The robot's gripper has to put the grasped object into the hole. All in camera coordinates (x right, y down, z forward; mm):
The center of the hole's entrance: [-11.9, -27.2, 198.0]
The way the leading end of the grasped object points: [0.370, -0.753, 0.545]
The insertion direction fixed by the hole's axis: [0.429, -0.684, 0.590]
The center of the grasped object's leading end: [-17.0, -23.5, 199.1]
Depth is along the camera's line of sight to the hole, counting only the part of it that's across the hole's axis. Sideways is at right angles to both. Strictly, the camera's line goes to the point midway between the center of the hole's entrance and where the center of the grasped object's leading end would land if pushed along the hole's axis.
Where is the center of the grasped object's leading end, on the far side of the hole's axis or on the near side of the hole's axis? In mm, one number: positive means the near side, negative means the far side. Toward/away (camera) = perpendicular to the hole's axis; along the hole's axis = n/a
-4.7

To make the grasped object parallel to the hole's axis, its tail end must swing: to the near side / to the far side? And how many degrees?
2.1° to the near side

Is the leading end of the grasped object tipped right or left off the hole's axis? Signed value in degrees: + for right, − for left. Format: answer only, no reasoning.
-5.4

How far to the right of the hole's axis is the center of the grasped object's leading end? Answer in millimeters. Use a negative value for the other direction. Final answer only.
-1.6
